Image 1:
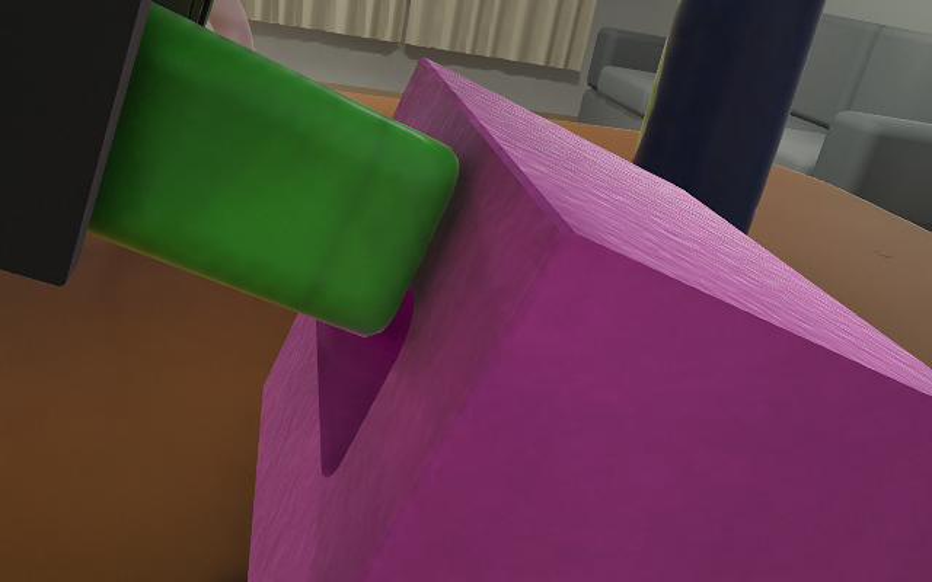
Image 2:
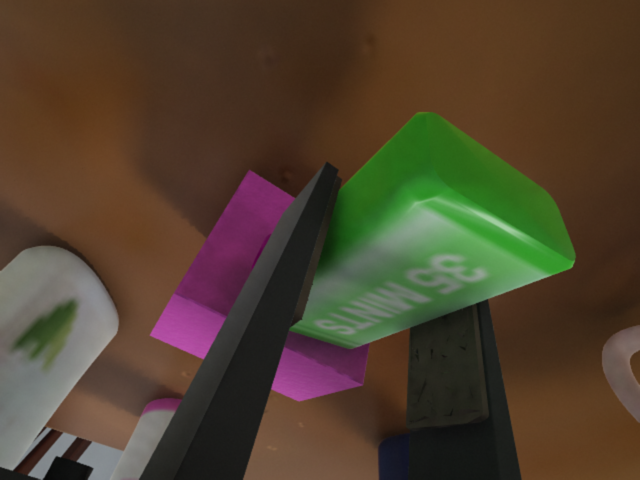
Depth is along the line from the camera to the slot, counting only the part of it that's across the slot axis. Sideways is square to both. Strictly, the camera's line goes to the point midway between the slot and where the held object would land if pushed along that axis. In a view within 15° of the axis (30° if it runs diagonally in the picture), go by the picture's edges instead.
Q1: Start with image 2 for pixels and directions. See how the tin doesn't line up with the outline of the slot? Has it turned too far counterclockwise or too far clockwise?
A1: counterclockwise
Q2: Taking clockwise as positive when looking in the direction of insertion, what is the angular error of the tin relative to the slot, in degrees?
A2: -9.6°
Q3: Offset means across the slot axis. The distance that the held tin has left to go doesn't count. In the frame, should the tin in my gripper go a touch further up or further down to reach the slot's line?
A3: up
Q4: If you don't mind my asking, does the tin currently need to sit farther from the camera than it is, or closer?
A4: farther
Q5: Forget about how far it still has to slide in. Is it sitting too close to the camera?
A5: Yes
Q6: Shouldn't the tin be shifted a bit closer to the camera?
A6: No
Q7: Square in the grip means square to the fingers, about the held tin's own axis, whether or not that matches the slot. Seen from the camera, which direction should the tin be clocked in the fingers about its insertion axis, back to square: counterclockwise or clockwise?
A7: clockwise
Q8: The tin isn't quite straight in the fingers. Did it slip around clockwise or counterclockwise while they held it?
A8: It slipped around counterclockwise, 9.9 degrees.
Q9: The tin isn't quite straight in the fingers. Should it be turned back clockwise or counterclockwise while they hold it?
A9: It should be turned back clockwise, 9.9 degrees.
